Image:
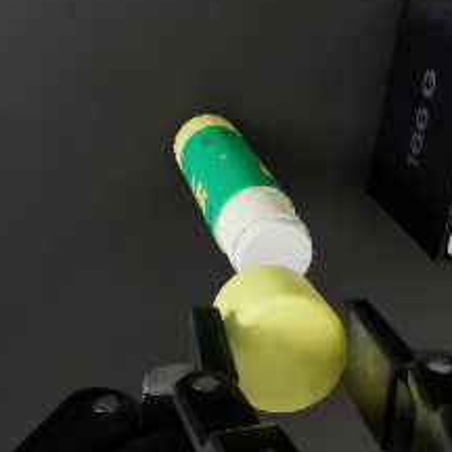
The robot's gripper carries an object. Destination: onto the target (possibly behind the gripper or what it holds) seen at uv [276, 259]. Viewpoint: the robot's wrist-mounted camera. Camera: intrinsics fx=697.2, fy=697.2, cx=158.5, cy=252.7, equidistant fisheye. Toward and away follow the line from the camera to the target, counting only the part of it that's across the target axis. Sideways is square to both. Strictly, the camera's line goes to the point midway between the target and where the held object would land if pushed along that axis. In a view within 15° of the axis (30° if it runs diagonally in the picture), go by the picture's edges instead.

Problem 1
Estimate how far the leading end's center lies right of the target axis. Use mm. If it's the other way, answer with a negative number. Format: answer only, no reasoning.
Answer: -11.1

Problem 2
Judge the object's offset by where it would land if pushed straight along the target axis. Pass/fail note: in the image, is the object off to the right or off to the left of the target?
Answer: Off to the left

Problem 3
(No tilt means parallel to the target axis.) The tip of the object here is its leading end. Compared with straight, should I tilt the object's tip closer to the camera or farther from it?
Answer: Closer to the camera.

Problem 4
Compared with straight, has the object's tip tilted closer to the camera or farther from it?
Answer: Farther from the camera.
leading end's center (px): (266, 318)
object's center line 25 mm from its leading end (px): (284, 351)
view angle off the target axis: 34 degrees
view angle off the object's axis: 21 degrees
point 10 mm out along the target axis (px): (285, 274)
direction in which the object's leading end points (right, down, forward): [-0.03, -0.23, 0.97]
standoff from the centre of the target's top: 32.2 mm
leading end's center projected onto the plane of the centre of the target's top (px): (238, 262)
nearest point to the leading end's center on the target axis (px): (309, 313)
